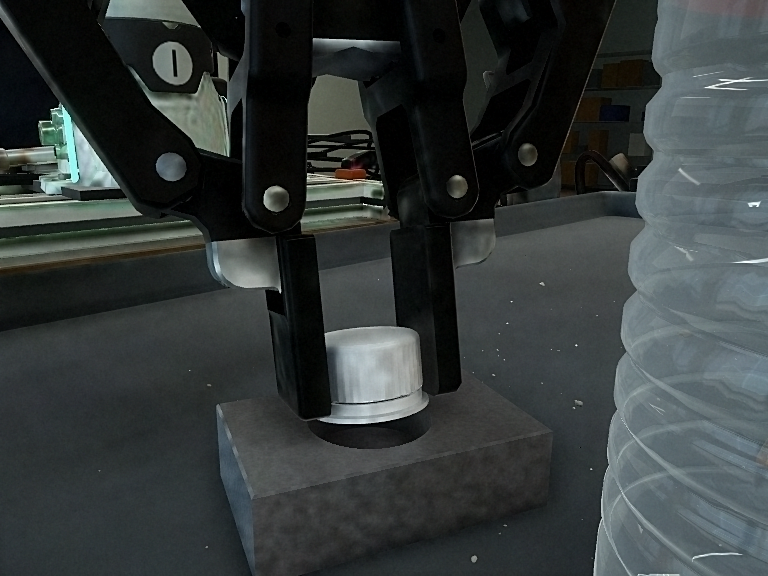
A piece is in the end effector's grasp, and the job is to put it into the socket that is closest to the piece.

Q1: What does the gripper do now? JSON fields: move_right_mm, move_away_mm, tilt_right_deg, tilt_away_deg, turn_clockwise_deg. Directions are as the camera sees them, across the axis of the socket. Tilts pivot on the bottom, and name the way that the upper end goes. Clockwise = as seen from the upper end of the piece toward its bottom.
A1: {"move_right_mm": 0.3, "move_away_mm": 0.7, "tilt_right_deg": 5, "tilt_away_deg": -9, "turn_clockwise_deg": 0}
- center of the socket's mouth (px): (369, 417)
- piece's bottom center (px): (368, 406)
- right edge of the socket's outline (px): (432, 417)
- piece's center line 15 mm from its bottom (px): (363, 341)
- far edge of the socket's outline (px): (369, 391)
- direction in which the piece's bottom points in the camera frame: [0.08, 0.99, 0.09]
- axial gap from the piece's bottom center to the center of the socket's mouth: 3 mm
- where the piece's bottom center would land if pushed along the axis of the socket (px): (368, 418)
